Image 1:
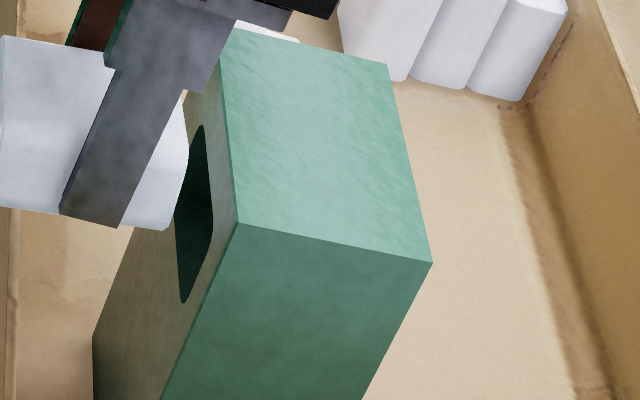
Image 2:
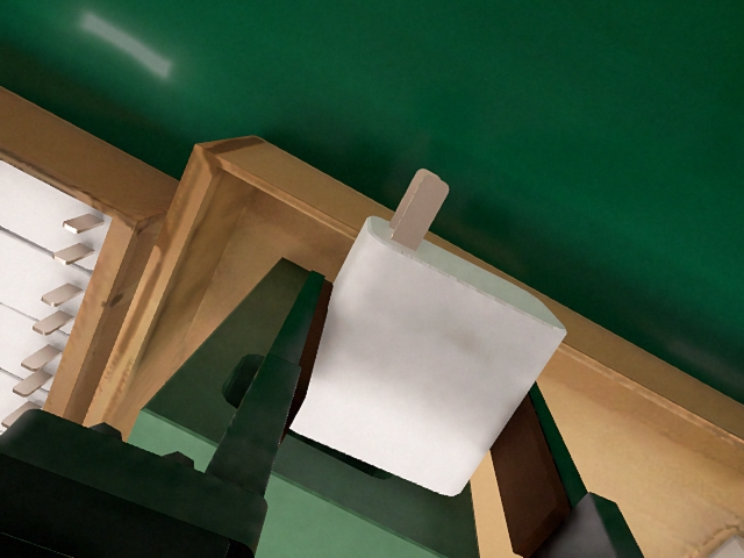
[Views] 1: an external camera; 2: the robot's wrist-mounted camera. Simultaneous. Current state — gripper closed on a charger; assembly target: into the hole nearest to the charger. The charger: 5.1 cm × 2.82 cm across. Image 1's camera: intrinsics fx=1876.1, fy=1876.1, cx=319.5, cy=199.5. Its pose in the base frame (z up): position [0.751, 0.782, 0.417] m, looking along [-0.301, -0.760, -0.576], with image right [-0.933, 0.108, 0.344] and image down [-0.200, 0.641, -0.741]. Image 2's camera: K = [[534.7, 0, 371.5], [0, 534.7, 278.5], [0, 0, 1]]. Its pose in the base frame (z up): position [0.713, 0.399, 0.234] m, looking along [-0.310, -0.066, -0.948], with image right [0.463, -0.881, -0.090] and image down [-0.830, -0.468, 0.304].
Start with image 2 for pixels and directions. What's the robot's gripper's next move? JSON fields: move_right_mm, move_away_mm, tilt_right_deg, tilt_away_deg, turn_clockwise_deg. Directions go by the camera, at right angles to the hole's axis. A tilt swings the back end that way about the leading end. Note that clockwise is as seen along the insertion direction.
{"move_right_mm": -15.2, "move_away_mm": 8.1, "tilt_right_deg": 1, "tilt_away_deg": -3, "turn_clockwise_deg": 5}
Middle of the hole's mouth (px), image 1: x=192, y=212
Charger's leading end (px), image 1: x=170, y=146
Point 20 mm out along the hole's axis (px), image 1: x=122, y=197
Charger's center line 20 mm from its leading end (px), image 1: x=100, y=134
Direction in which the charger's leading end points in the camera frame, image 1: [0.95, 0.15, 0.28]
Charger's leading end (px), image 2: x=369, y=432
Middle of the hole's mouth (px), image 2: x=315, y=412
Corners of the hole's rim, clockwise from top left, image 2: x=248, y=347, x=399, y=424, x=394, y=487, x=213, y=397
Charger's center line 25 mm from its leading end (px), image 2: x=415, y=354
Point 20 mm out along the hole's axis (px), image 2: x=347, y=356
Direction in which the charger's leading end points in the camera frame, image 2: [-0.46, 0.85, 0.26]
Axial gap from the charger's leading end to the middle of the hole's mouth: 9 mm
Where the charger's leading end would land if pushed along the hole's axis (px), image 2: x=354, y=456
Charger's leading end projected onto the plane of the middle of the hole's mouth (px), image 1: x=200, y=153
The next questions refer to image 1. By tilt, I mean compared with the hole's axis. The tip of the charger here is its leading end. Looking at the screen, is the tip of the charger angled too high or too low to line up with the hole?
Too high
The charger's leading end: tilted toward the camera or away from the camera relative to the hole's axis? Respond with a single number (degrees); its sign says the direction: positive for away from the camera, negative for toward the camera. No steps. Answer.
-1
